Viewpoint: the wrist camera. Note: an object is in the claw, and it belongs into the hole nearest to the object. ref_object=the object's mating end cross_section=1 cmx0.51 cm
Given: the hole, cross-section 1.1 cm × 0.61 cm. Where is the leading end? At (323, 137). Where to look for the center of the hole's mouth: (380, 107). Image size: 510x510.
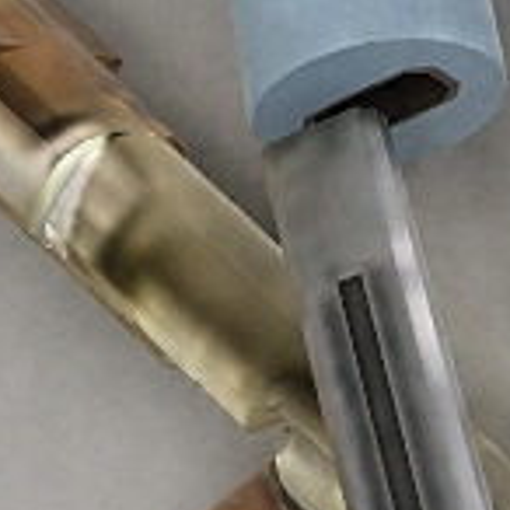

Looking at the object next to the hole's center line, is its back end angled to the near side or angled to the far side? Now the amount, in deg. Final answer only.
1.1 degrees to the far side
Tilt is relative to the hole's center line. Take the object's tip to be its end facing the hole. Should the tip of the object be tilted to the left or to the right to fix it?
The tip should be tilted to the right.
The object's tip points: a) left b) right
a
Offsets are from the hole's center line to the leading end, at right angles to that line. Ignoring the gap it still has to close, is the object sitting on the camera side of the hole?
No
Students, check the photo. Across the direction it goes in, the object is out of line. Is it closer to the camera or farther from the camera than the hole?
Farther
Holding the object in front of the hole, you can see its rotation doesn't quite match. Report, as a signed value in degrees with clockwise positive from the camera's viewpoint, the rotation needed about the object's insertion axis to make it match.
-11.5 degrees
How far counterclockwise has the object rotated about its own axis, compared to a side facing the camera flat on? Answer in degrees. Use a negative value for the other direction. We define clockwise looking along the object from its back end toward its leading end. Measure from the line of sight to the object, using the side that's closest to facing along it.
17.4
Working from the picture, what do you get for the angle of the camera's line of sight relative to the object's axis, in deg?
63.0
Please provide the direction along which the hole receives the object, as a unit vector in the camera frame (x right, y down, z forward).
[-0.19, -0.91, 0.38]
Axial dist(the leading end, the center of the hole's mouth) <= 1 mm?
yes
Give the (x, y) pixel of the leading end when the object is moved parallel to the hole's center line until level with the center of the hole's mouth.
(321, 128)
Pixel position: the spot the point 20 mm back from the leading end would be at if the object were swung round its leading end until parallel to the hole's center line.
(364, 372)
